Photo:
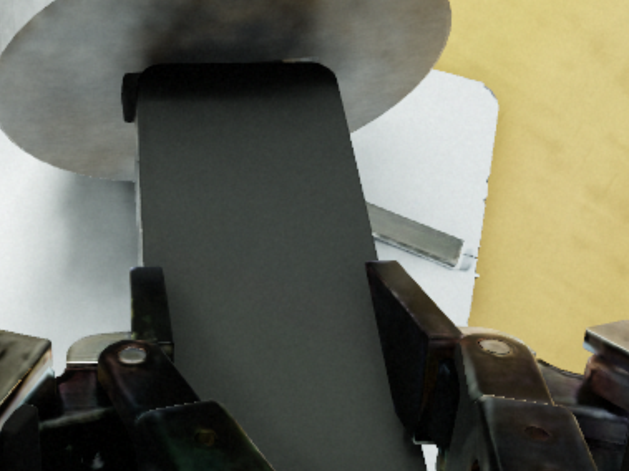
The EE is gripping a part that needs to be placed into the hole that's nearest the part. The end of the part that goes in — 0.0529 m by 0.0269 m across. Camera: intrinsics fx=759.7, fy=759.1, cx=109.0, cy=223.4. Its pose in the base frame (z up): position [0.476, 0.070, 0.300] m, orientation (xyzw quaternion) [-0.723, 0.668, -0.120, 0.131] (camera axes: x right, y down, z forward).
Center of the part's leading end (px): (228, 94)
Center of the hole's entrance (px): (214, 91)
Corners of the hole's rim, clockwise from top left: (121, 73), (321, 55), (296, 107), (119, 123)
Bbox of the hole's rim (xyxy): [119, 55, 321, 123]
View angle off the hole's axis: 61°
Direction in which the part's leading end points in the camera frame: [-0.01, -0.85, 0.53]
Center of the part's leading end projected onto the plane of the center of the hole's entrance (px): (226, 79)

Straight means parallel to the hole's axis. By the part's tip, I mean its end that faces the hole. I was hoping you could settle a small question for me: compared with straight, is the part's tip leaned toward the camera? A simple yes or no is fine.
No

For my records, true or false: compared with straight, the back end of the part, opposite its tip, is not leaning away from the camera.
True

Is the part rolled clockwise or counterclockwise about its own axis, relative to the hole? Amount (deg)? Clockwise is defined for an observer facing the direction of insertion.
0°

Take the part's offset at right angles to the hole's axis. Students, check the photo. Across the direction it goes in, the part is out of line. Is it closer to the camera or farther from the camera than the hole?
Closer

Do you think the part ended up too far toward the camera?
Yes

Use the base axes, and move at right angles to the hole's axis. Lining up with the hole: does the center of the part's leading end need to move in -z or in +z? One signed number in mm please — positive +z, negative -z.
-6.2

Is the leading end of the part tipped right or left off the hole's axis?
Right

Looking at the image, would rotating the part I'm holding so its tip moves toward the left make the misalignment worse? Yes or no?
No

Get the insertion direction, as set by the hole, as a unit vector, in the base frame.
[0.98, 0.19, 0.00]

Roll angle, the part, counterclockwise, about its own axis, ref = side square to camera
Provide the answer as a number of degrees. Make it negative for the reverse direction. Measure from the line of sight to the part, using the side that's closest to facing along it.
-12

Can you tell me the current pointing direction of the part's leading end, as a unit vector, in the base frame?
[0.97, 0.09, -0.21]

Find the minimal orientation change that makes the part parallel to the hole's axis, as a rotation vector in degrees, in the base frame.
[2, -12, 6]
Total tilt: 13°
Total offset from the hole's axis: 6.7 mm
